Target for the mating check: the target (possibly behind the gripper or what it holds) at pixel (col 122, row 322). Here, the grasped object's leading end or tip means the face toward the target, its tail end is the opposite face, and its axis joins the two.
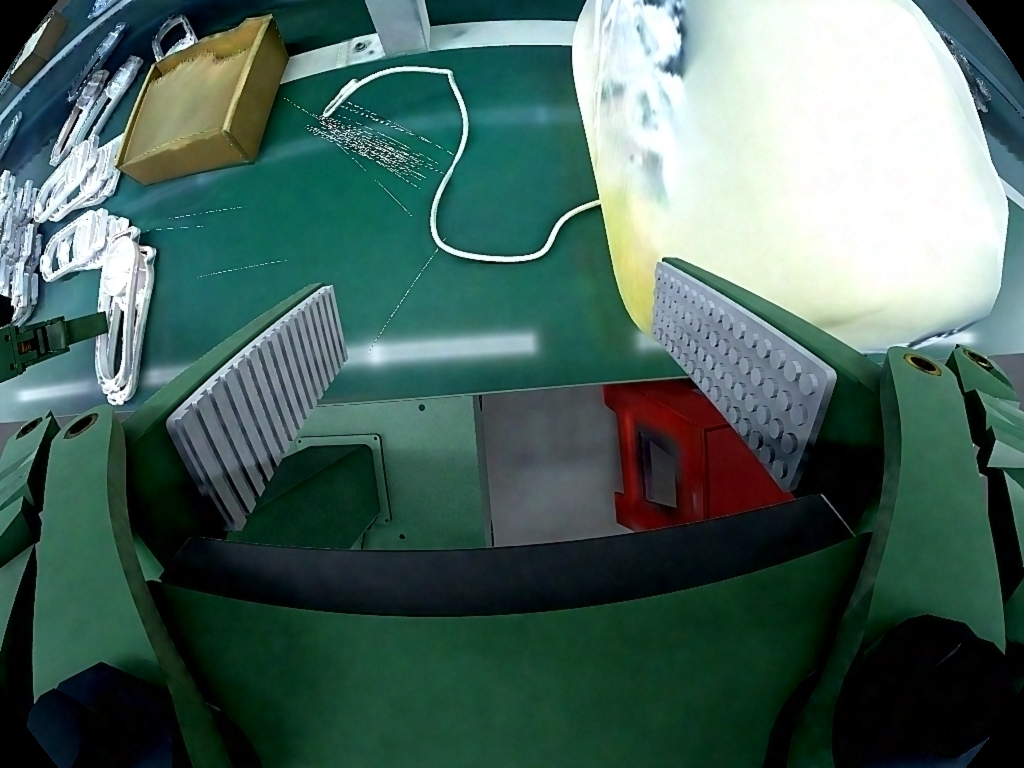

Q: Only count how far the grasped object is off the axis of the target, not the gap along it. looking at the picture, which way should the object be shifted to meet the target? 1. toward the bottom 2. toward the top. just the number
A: 1
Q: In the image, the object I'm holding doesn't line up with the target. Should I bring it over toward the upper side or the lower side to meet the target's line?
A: lower
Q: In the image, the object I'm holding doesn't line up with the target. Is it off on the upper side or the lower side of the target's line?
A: upper
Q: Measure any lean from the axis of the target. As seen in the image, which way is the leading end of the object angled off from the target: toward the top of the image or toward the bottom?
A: bottom
